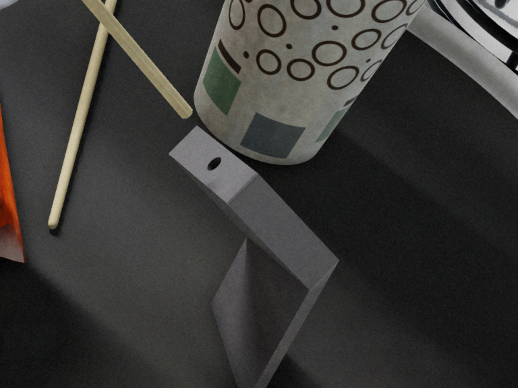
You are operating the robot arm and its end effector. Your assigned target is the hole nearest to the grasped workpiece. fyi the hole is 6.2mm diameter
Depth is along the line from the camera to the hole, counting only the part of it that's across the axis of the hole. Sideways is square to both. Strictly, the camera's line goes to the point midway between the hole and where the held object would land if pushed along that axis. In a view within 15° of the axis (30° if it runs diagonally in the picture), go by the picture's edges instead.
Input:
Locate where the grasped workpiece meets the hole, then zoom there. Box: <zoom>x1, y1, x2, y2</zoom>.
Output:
<zoom>120, 60, 260, 200</zoom>
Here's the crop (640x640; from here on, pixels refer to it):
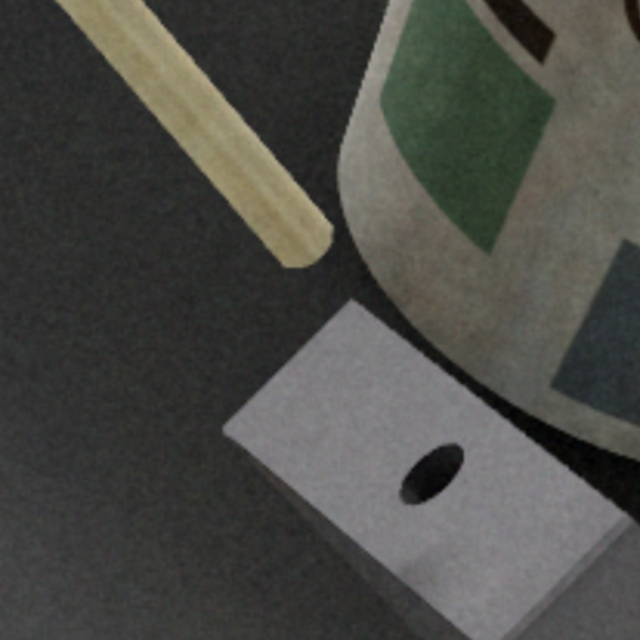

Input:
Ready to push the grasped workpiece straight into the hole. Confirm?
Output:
Not yet. Swing the grasped workpiece's rear end 3° left and 3° away from the camera, pivoting on its leading end. Move the grasped workpiece 5 mm left. Then push it straight in.
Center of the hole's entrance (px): (431, 474)
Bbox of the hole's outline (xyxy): [399, 443, 464, 506]
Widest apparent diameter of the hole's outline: 81 px
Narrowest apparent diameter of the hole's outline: 38 px
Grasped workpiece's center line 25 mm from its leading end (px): (118, 23)
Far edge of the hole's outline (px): (418, 460)
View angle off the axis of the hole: 62°
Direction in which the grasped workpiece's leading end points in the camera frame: [0.55, 0.65, 0.53]
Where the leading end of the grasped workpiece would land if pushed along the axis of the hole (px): (481, 429)
